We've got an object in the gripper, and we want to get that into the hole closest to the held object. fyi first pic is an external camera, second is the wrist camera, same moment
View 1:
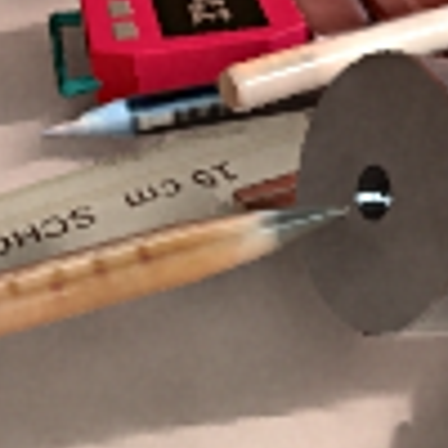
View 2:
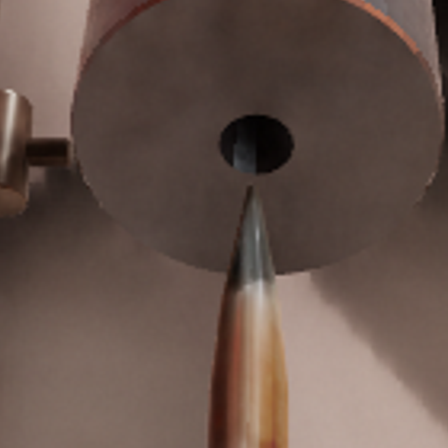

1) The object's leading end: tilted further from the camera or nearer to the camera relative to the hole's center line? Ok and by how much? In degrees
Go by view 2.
19° nearer

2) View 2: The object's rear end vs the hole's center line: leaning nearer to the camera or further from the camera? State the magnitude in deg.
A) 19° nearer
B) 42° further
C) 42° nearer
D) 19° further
D

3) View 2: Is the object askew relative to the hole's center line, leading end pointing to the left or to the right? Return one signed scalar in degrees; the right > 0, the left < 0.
-1

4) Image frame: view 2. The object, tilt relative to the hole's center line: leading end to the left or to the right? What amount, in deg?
1° left

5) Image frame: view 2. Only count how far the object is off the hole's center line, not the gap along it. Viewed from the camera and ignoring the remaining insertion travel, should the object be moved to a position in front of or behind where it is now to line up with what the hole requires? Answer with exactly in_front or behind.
in_front

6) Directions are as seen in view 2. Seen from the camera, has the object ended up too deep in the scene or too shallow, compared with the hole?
Too deep
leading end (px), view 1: (346, 209)
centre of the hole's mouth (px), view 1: (373, 192)
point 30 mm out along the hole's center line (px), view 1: (157, 182)
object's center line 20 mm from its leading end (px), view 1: (198, 248)
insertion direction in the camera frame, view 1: [0.94, -0.05, 0.35]
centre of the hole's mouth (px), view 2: (256, 145)
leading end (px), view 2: (252, 187)
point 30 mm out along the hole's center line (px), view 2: (248, 381)
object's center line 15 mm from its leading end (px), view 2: (249, 329)
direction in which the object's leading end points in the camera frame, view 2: [0.03, -0.95, 0.32]
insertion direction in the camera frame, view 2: [0.03, -0.80, 0.60]
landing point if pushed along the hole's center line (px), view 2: (253, 168)
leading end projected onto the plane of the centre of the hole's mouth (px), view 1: (364, 210)

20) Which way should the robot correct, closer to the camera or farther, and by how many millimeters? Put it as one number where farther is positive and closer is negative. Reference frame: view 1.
-1.8 mm
